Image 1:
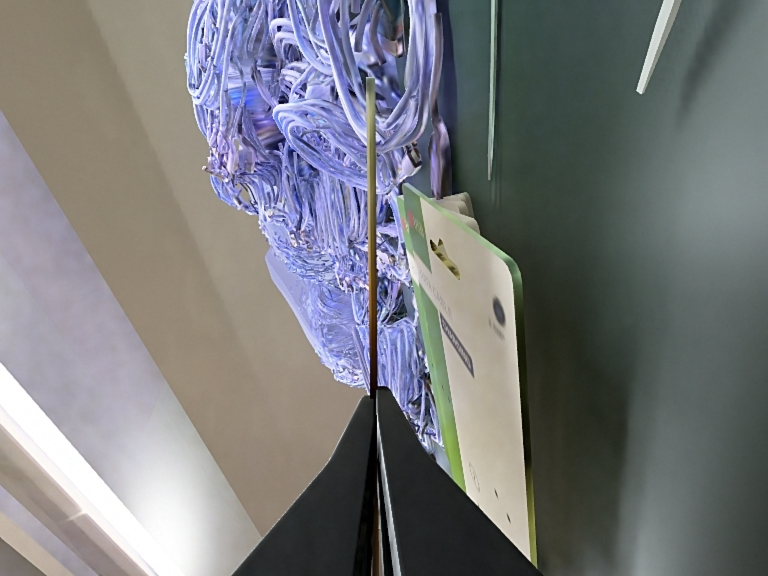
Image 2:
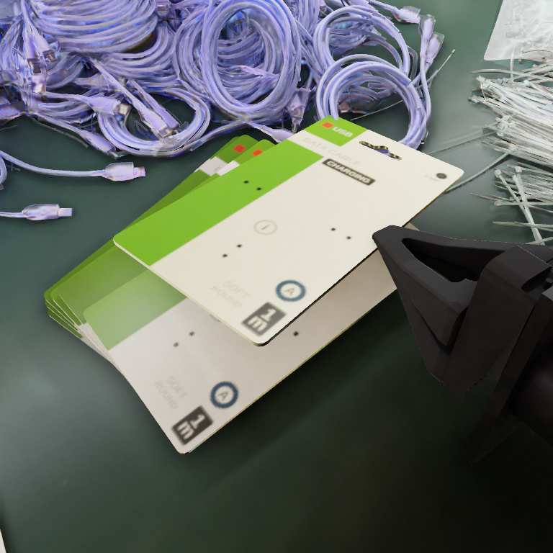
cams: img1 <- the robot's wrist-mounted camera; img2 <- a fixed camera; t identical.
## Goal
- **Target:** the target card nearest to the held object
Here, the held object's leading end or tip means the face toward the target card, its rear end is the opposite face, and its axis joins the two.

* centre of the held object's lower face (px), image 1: x=375, y=362
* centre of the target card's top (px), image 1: x=466, y=423
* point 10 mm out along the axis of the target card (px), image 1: x=443, y=430
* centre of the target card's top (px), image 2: x=267, y=280
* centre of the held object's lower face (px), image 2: x=304, y=204
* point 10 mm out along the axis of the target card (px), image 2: x=266, y=270
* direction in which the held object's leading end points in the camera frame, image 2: [-0.04, 0.73, 0.68]
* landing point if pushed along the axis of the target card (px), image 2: x=303, y=238
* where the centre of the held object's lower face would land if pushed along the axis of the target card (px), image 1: x=449, y=342
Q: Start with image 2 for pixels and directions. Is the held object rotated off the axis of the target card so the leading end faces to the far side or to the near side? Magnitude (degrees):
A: 14° to the near side
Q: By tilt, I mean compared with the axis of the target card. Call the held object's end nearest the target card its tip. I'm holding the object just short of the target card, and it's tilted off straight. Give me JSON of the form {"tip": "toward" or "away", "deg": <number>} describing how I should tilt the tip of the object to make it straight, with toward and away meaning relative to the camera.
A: {"tip": "away", "deg": 14}
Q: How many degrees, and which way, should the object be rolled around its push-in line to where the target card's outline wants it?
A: 10° clockwise.
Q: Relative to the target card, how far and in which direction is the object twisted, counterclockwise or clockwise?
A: It's twisted 10° counterclockwise.
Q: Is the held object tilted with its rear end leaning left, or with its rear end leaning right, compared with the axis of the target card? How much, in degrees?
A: 3° right
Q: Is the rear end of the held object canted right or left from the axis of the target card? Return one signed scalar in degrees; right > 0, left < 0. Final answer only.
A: 3
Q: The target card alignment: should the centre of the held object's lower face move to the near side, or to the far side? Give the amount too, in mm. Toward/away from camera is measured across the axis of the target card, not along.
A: 29.2 mm to the near side
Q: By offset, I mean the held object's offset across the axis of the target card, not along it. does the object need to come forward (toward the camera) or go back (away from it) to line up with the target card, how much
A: forward, 29.2 mm
